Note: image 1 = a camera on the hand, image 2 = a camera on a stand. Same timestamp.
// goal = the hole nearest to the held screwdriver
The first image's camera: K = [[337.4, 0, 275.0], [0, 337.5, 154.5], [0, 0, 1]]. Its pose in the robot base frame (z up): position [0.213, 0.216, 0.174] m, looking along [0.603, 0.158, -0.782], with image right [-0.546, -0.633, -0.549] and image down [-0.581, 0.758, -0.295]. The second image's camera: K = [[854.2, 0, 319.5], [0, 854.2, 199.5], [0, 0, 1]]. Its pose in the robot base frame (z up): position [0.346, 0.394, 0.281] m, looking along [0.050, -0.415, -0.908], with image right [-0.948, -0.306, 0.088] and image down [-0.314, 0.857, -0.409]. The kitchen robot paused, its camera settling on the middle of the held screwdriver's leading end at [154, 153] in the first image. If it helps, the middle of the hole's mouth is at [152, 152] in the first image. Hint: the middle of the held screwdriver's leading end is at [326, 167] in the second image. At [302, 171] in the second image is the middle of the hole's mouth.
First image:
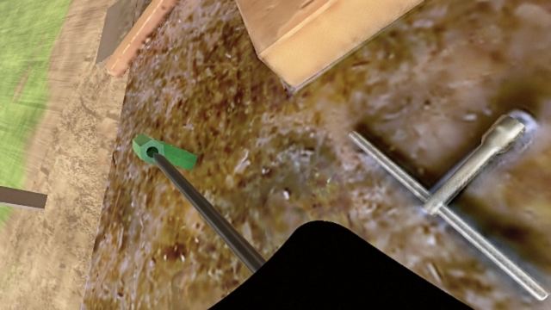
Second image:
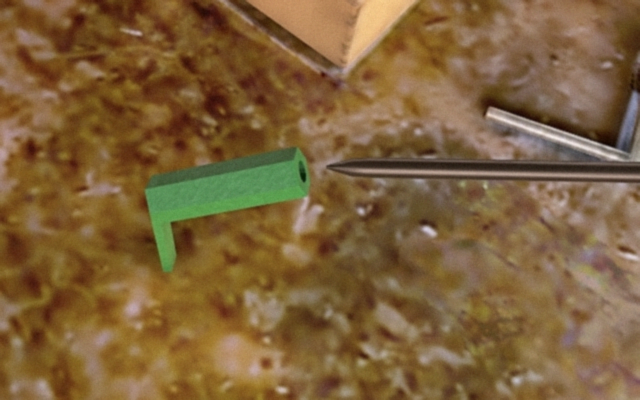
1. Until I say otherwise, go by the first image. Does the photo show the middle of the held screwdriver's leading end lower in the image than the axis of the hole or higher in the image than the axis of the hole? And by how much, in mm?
0.1 mm lower

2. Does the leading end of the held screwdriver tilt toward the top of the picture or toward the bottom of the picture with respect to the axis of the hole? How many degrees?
12° up

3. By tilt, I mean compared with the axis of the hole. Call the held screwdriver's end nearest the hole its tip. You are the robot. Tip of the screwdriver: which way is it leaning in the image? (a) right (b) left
b

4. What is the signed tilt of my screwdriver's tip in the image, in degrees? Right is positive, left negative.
-7°
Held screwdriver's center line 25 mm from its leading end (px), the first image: [169, 170]
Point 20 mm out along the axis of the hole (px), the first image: [158, 157]
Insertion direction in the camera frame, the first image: [-0.46, -0.13, 0.88]
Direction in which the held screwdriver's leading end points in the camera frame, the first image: [-0.57, -0.32, 0.76]
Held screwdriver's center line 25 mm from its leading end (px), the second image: [416, 168]
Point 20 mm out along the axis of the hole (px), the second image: [370, 158]
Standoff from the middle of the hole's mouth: 7.1 mm
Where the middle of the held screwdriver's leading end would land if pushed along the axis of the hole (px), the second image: [302, 171]
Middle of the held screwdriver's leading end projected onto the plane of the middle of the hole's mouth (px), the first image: [152, 152]
